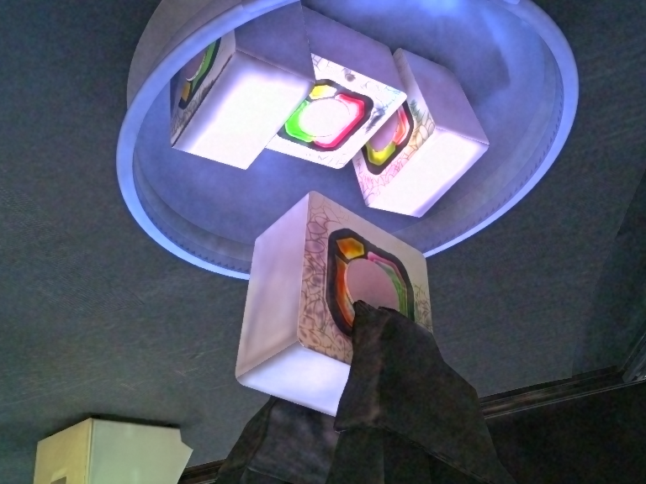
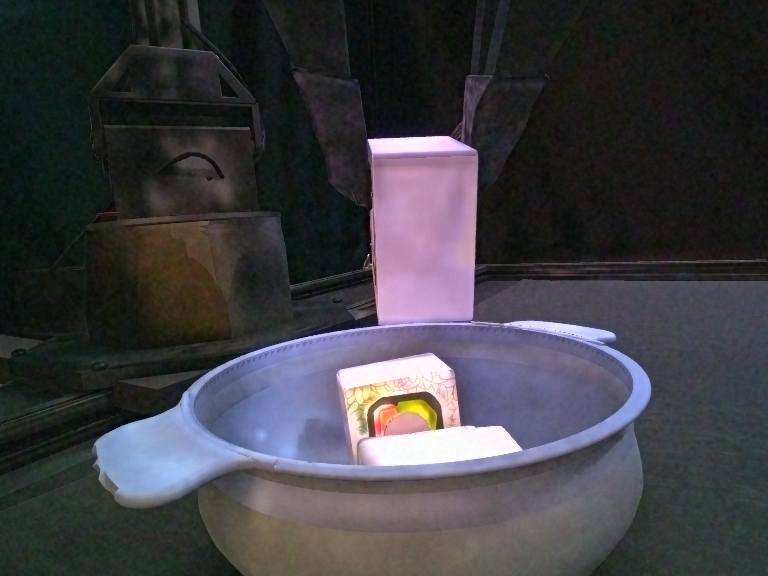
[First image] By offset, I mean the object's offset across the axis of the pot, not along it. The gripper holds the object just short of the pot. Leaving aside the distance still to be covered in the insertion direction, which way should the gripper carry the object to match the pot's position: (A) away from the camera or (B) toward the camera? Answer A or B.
A
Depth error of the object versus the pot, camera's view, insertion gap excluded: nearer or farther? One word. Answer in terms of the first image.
nearer
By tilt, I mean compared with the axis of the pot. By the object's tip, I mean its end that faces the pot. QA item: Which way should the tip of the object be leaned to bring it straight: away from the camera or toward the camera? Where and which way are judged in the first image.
The tip should be leaned 8.8° toward the camera.
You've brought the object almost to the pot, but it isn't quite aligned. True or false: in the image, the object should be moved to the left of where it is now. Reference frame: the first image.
False
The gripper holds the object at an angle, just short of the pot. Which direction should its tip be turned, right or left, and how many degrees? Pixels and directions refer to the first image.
Left, 10.4 degrees
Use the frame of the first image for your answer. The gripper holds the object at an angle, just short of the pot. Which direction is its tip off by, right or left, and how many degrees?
Right, 10.4 degrees
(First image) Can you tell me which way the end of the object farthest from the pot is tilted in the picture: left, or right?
Left
